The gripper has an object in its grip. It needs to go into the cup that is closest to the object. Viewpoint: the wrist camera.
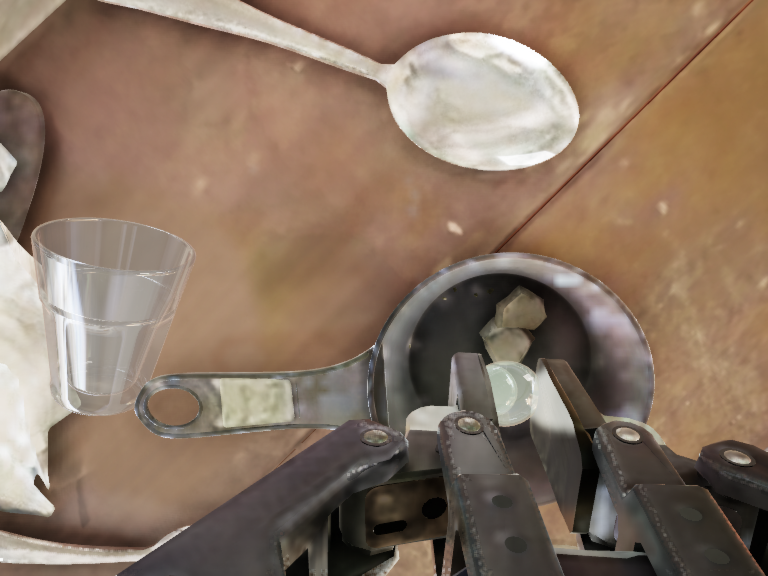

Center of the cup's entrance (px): (508, 388)

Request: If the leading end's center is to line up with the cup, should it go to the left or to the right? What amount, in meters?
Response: Right, 0.001 m

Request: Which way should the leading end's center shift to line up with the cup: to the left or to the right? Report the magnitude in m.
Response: Right, 0.001 m
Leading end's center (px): (503, 386)

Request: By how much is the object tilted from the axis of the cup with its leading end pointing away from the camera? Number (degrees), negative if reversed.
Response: -19.0

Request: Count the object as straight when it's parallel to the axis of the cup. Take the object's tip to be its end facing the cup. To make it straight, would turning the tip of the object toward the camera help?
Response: No
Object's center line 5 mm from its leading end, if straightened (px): (504, 391)
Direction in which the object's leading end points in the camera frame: [0.04, -0.44, 0.90]
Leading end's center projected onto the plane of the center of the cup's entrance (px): (496, 358)

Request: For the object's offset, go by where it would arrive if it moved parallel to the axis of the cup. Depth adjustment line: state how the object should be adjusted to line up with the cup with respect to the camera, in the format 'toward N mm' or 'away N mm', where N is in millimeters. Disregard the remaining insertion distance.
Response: away 10 mm

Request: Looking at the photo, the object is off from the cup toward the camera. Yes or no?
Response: Yes
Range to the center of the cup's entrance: 20.9 cm
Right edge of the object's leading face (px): (536, 379)
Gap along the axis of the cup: 0.031 m
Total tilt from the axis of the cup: 19.1°
